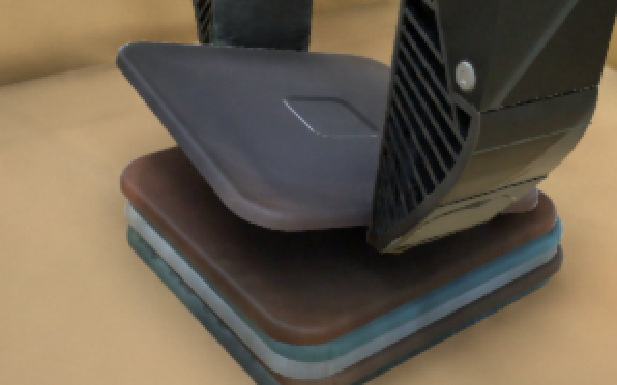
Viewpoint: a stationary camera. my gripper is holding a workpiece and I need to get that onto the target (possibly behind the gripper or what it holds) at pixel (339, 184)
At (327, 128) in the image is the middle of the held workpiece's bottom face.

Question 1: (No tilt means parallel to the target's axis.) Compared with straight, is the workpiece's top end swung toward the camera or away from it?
The top end is swung away from the camera.
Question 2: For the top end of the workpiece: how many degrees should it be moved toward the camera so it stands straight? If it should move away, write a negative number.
+4°
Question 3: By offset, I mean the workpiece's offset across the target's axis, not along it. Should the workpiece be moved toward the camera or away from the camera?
toward the camera
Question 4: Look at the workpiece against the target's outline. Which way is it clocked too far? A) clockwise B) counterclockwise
A
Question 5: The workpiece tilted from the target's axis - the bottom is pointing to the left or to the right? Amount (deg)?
Left, 14 degrees
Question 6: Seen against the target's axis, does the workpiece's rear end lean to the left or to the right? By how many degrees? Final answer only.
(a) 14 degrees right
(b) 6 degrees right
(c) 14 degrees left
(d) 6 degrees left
a
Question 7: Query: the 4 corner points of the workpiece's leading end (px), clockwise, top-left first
(103, 48), (375, 64), (553, 209), (248, 234)
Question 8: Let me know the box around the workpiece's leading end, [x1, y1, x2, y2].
[103, 48, 553, 234]
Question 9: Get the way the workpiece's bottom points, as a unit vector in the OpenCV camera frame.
[-0.31, 0.90, 0.31]
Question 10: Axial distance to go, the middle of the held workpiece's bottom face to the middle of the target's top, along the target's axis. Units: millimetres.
12 mm
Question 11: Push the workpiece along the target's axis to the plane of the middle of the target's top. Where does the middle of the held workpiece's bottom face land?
(326, 175)
